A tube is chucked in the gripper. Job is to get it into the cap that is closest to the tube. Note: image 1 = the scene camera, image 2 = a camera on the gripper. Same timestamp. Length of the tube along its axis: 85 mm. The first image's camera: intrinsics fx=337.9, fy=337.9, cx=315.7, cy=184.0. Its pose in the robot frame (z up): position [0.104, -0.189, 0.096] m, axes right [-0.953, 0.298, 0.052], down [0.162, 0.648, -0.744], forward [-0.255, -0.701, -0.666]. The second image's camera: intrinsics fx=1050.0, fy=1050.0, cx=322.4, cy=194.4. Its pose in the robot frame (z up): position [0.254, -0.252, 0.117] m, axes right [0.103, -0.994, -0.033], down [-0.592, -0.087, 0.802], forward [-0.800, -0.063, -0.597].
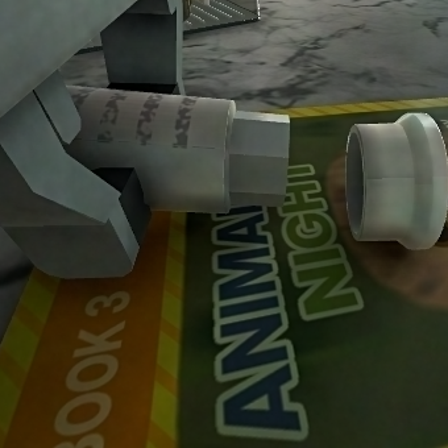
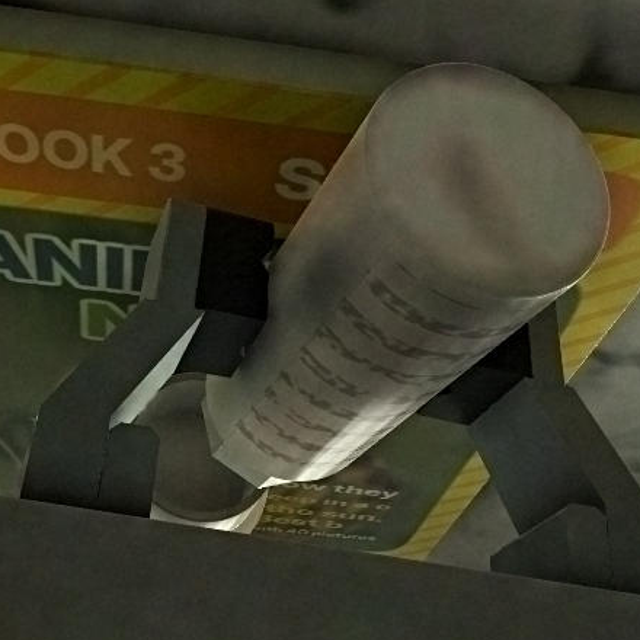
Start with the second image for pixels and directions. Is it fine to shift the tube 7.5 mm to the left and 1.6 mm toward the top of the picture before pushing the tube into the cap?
No. Tilt the tube's back end 7° toward the top of the picture, pivoting on its leading end. Then make that move, and guide it straight in.
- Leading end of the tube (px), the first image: (286, 161)
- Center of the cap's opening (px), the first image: (353, 182)
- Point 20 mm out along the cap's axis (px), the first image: (273, 184)
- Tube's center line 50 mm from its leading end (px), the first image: (77, 147)
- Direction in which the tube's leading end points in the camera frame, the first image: [0.99, 0.06, 0.15]
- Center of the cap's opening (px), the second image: (201, 443)
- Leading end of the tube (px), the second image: (268, 419)
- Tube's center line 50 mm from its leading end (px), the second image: (375, 302)
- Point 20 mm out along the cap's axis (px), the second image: (231, 395)
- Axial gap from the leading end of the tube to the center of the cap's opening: 16.8 mm
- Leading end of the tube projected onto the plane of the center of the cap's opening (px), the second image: (240, 457)
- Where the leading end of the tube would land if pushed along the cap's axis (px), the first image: (349, 159)

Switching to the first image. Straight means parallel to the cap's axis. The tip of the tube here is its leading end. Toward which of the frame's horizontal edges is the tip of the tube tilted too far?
Toward the bottom edge

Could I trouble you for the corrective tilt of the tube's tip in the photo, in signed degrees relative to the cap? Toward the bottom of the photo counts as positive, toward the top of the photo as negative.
-5°
